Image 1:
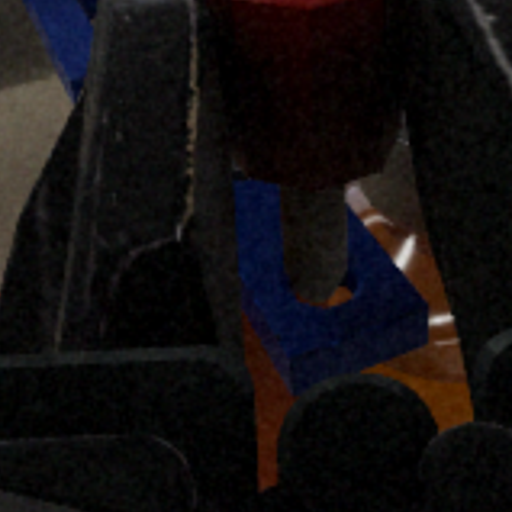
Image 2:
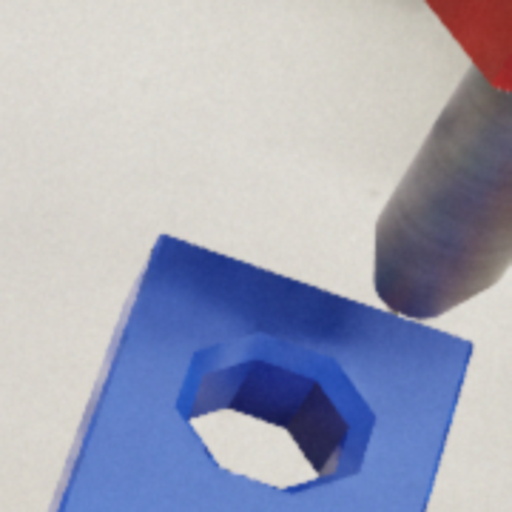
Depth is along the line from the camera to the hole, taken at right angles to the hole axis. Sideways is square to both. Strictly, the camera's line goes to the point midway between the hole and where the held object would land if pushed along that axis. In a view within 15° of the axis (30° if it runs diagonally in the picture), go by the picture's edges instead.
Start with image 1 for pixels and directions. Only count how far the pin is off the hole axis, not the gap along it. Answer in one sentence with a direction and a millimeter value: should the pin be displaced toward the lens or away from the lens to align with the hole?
It should be displaced 8 mm away from the lens.
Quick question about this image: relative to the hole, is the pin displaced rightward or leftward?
It's displaced leftward.
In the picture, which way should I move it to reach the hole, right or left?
right
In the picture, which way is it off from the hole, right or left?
left
